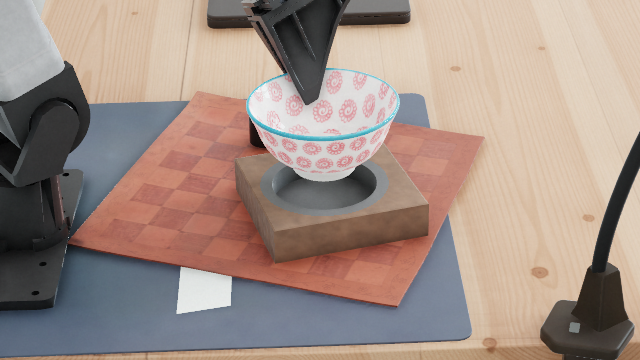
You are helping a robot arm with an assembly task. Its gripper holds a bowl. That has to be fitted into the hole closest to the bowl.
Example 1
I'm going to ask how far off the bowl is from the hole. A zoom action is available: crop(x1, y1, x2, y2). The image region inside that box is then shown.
crop(210, 20, 420, 230)
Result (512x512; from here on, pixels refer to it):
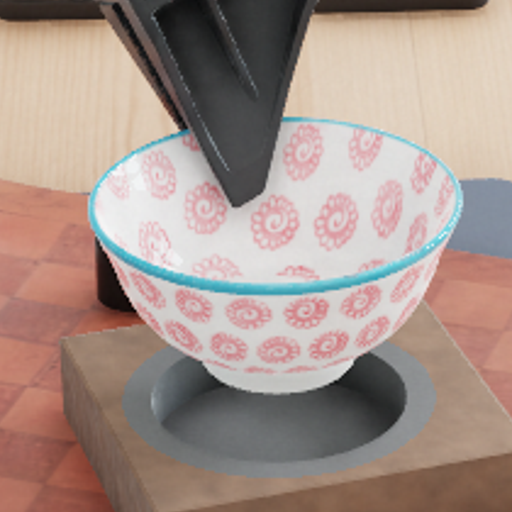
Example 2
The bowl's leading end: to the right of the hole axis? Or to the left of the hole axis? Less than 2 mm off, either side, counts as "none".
none
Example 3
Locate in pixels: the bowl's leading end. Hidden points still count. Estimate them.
[278, 356]
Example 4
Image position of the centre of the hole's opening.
[279, 396]
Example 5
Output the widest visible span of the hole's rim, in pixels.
255 px
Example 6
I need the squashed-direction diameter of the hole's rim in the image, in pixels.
127 px
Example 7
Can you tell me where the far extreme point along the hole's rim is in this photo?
[277, 334]
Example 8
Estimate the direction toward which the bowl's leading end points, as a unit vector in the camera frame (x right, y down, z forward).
[0.03, 0.87, 0.50]
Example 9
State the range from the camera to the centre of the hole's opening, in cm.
121.4 cm
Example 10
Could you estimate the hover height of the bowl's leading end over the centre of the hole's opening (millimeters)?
15.9 mm
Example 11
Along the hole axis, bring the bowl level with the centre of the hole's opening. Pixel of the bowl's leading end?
[279, 398]
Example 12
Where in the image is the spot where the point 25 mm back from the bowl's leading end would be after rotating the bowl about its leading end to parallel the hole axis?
[277, 289]
